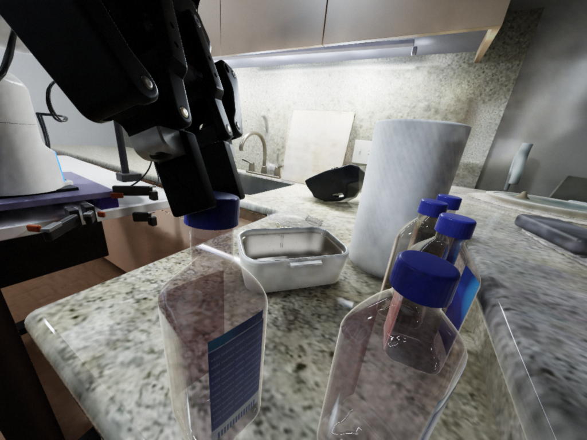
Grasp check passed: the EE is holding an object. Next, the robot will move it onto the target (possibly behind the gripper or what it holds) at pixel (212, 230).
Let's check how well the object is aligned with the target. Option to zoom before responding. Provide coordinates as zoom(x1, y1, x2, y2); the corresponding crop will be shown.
zoom(160, 180, 260, 280)
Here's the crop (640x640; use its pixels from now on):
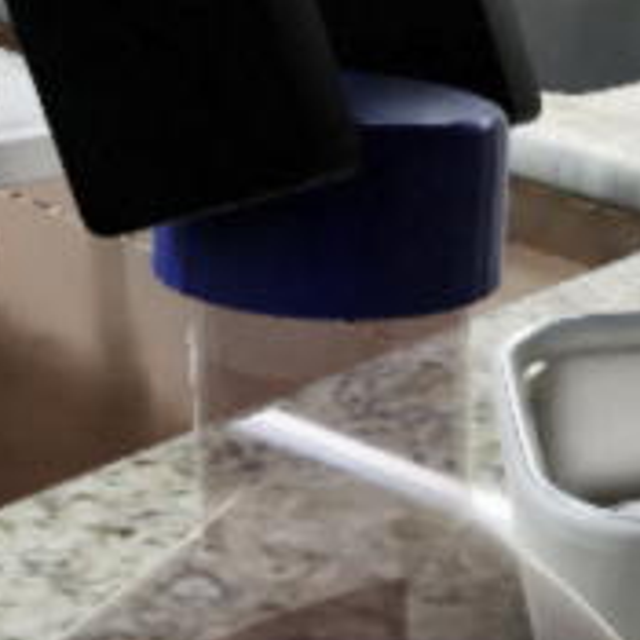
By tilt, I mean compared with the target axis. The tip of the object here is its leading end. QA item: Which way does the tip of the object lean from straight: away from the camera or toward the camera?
The tip leans 4° toward the camera.
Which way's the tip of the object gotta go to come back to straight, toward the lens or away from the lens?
Away
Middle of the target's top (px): (336, 323)
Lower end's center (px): (334, 268)
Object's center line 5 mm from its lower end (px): (336, 217)
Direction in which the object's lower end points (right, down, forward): [-0.14, 0.96, 0.25]
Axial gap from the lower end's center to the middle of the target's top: 5.7 mm
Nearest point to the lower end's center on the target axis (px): (334, 267)
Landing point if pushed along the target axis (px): (336, 324)
